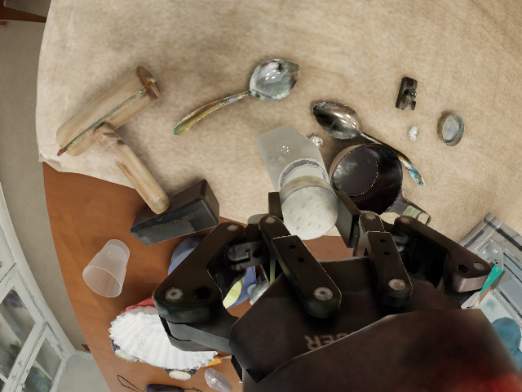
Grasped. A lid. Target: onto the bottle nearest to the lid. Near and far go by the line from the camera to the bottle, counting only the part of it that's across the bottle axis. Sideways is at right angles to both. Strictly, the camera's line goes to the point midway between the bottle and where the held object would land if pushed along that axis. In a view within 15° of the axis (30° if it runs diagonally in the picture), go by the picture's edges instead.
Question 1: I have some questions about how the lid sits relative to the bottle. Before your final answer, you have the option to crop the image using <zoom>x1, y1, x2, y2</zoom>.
<zoom>240, 150, 340, 250</zoom>
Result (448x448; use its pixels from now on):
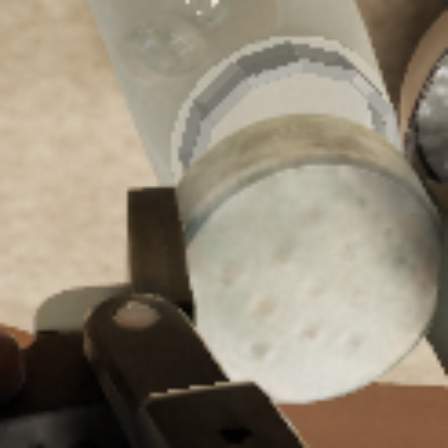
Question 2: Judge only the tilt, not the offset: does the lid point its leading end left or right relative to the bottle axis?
Right
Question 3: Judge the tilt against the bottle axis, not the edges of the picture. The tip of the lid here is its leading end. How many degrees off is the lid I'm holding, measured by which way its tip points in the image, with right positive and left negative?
5°
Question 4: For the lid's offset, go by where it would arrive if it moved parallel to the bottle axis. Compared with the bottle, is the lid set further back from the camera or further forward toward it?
Further back
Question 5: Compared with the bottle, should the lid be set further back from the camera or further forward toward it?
Further forward
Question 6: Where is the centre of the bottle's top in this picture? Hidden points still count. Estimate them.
[298, 167]
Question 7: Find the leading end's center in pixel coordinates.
[293, 234]
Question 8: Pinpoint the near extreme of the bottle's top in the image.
[247, 78]
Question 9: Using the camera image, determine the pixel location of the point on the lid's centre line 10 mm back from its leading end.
[304, 269]
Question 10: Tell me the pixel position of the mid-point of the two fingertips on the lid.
[293, 248]
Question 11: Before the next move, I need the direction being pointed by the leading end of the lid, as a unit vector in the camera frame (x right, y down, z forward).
[-0.02, -0.48, 0.88]
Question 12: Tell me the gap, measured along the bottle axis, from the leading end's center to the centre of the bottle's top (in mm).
11
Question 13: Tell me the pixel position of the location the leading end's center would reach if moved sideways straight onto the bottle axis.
[317, 198]
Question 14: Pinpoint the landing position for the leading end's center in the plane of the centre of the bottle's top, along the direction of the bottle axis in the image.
[275, 202]
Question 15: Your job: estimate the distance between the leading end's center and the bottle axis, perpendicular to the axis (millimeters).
7
